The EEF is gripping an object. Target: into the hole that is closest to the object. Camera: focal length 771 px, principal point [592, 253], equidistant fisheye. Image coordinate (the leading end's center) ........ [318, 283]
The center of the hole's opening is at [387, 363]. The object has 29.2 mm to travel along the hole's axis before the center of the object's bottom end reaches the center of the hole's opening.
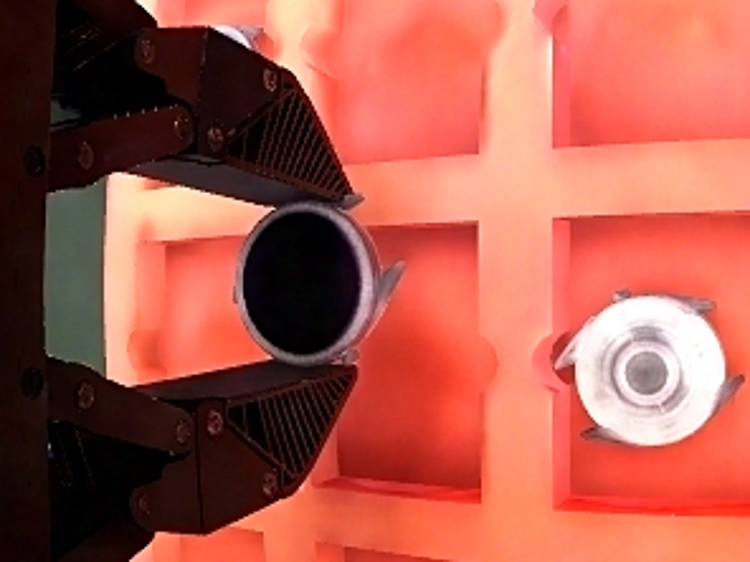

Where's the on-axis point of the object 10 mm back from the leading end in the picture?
[298, 283]

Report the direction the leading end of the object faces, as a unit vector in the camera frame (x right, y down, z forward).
[0.16, 0.05, 0.99]

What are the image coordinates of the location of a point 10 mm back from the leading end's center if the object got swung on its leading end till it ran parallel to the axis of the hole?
[295, 283]

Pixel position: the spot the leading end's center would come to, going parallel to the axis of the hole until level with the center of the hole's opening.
[375, 283]

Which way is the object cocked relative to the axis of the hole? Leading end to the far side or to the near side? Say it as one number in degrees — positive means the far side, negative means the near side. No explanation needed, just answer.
6.4

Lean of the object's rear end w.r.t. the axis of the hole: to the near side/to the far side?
Near side
